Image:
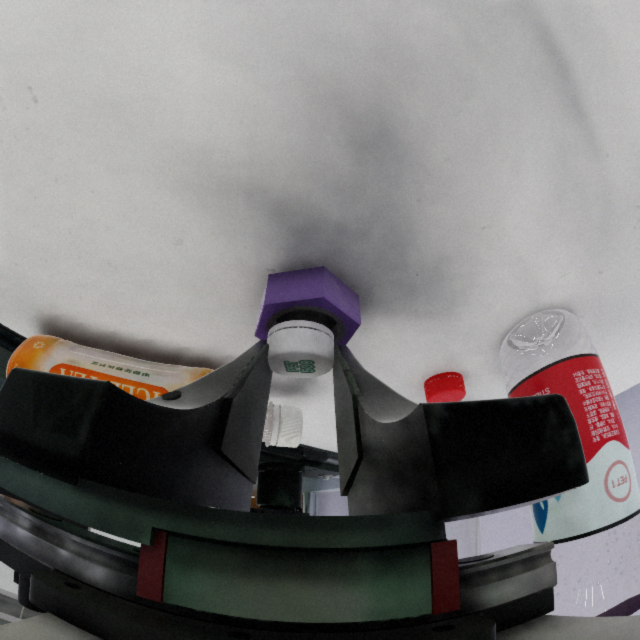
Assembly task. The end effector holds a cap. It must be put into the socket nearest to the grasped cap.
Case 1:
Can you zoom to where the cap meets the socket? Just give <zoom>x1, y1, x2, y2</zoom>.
<zoom>230, 280, 390, 440</zoom>
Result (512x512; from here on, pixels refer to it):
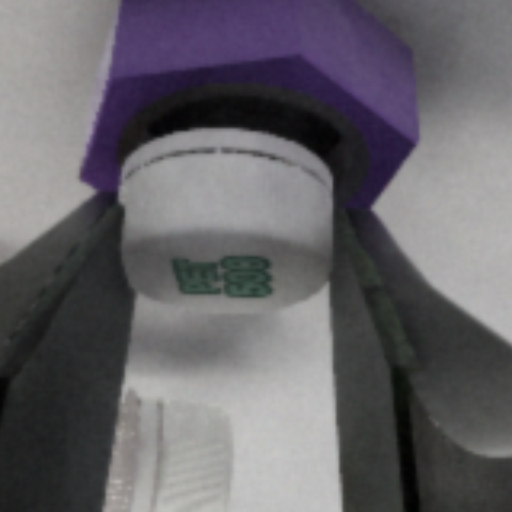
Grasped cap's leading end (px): (227, 183)
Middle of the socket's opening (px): (242, 164)
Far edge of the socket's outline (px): (239, 221)
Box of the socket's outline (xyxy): [135, 96, 349, 221]
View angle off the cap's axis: 62 degrees
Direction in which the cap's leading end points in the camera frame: [0.01, -0.85, 0.52]
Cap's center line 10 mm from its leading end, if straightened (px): (223, 243)
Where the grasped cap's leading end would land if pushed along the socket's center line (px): (228, 162)

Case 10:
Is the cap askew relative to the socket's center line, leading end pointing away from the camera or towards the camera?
Towards

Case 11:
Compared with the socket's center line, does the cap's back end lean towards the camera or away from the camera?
Away
